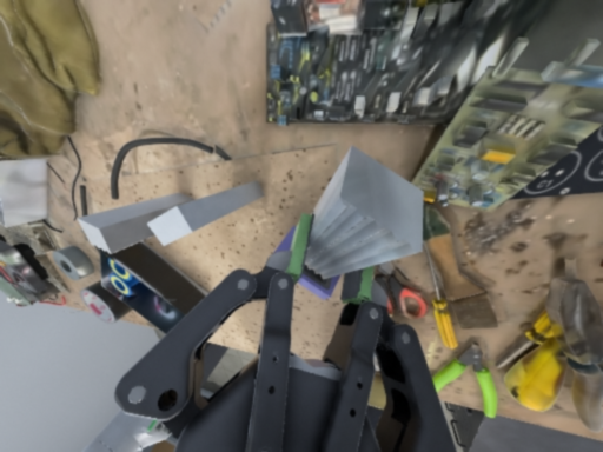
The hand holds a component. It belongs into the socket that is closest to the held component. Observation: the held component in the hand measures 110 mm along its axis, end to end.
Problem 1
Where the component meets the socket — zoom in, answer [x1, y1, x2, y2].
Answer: [230, 120, 430, 320]
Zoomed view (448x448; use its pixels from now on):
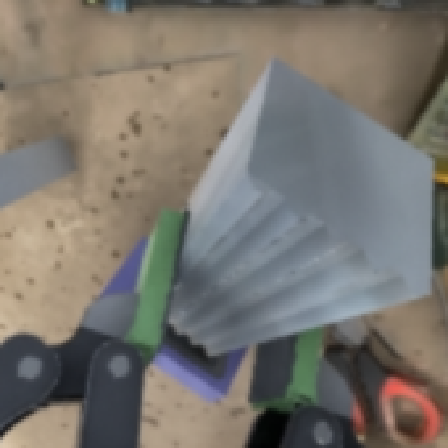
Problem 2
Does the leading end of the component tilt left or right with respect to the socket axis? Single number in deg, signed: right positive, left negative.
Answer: 1
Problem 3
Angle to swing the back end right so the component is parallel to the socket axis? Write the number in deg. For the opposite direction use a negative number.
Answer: 1
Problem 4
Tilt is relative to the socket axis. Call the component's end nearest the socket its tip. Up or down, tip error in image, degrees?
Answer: Up 6°
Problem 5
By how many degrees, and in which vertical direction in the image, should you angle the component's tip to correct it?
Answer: 6° down
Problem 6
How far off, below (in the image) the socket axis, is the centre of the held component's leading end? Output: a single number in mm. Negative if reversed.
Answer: 0
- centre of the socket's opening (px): (187, 314)
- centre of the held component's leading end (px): (185, 300)
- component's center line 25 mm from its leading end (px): (203, 286)
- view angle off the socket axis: 23 degrees
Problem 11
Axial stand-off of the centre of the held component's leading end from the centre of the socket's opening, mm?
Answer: Unclear at this size: roughly 14 to 35 mm. A closer look would help.
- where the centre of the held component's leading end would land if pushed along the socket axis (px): (174, 313)
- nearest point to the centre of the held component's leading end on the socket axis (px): (200, 301)
